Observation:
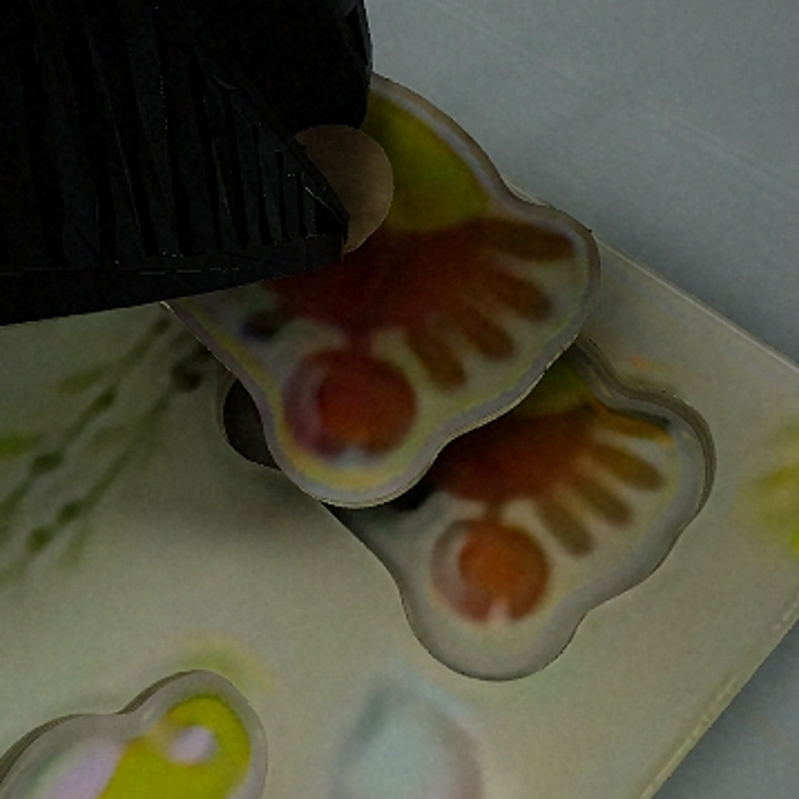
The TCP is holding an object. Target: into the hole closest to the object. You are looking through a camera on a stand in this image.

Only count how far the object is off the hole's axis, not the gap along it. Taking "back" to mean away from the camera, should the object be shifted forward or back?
forward
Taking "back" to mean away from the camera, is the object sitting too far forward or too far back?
too far back
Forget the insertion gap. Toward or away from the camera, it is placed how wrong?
Too far away from the camera
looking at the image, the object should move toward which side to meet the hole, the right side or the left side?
the right side
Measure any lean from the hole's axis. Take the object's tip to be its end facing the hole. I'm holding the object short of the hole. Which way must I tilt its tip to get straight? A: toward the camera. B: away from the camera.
A
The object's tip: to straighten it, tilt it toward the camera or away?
Toward, by 10°.
